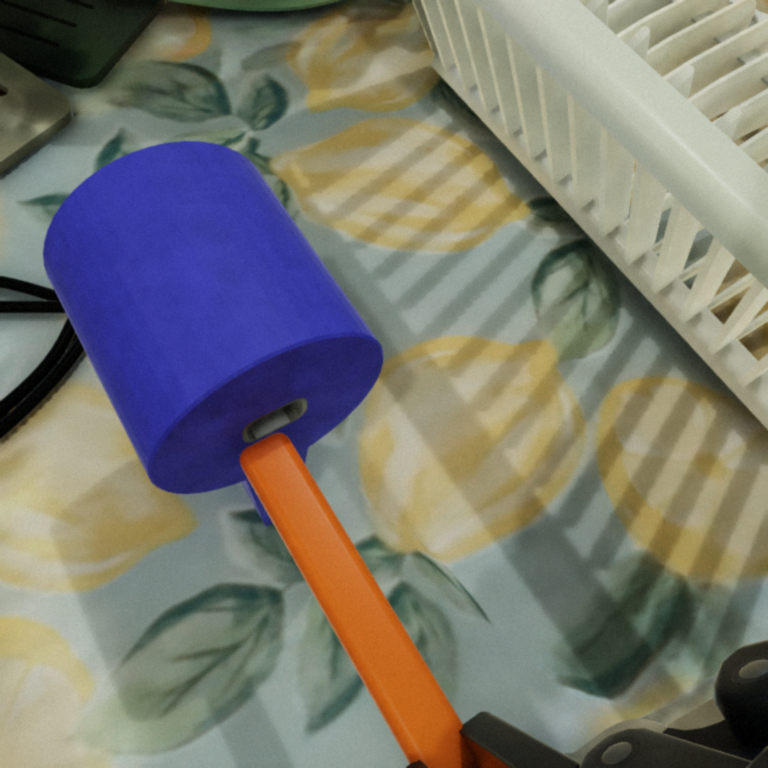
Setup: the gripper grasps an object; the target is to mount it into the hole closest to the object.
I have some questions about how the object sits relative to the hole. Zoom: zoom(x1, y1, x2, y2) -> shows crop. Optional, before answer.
zoom(140, 370, 400, 630)
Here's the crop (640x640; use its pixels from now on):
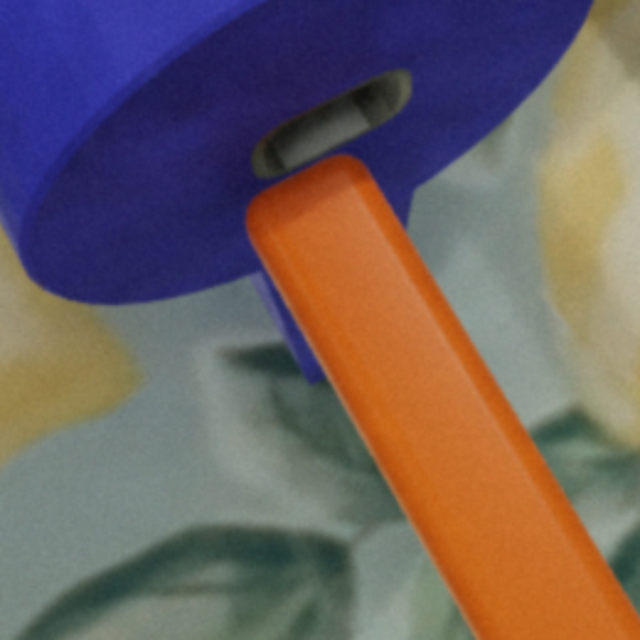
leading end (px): (295, 181)
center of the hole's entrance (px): (333, 124)
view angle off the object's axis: 68.7°
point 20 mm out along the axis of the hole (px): (451, 320)
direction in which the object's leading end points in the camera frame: [-0.54, -0.77, 0.34]
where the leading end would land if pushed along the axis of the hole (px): (278, 152)
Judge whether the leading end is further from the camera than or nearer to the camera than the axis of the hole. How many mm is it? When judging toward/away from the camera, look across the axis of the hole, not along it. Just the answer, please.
nearer, 0.8 mm
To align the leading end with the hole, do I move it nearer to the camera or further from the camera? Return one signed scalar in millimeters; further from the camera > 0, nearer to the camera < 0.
+0.8
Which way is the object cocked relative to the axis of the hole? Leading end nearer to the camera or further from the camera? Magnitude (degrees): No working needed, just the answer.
further, 0.5°
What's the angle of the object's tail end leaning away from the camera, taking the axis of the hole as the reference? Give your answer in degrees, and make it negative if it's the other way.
-0.5
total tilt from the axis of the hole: 0.5°
